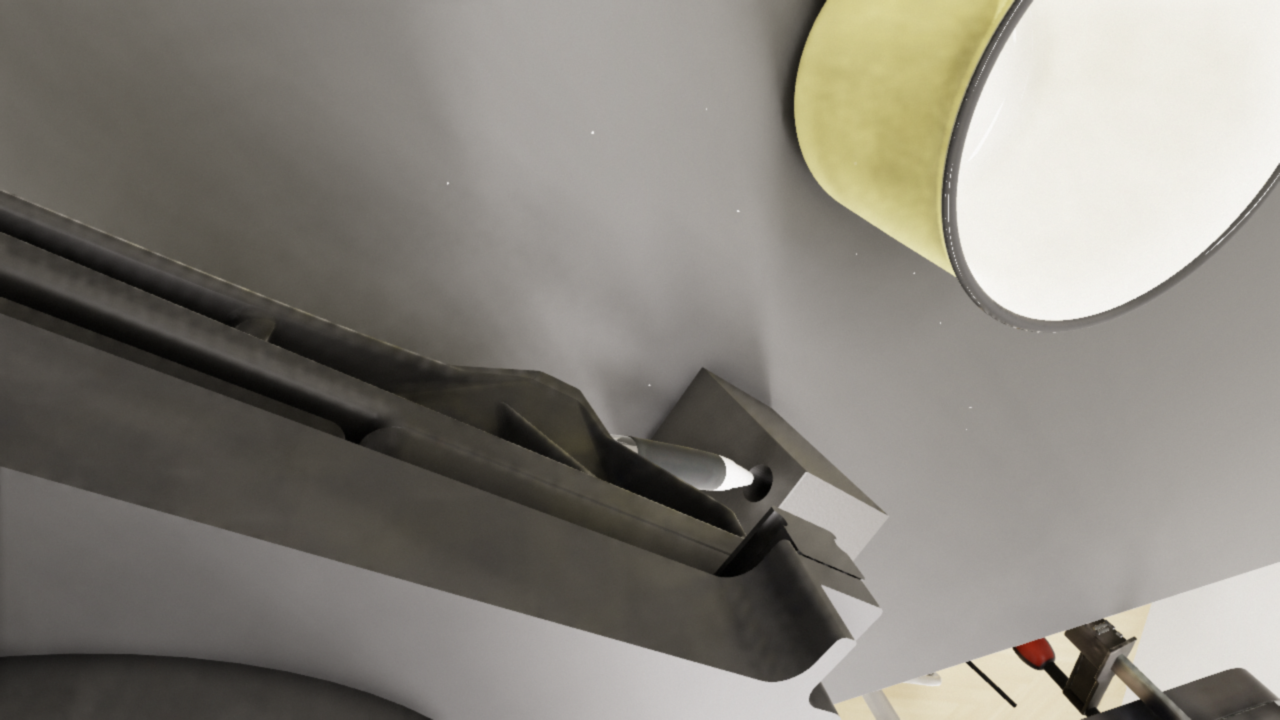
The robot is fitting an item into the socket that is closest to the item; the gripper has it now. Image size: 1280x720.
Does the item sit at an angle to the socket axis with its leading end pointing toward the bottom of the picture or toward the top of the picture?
Up
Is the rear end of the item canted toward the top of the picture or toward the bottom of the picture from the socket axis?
Down
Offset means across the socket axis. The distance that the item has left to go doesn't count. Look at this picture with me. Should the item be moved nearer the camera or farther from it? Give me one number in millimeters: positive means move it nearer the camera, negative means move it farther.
+3 mm
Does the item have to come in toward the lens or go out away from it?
in
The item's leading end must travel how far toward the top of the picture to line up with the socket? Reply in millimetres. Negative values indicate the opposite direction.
0
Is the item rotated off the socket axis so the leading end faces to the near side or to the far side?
Far side
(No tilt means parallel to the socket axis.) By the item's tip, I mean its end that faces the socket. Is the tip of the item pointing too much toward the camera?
No
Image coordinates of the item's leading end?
(748, 478)
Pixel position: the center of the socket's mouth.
(757, 483)
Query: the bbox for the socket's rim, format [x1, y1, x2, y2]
[742, 464, 772, 502]
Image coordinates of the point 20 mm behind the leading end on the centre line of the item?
(708, 471)
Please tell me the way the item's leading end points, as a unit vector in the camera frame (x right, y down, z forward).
[0.69, 0.23, 0.68]
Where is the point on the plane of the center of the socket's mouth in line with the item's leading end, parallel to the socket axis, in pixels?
(752, 480)
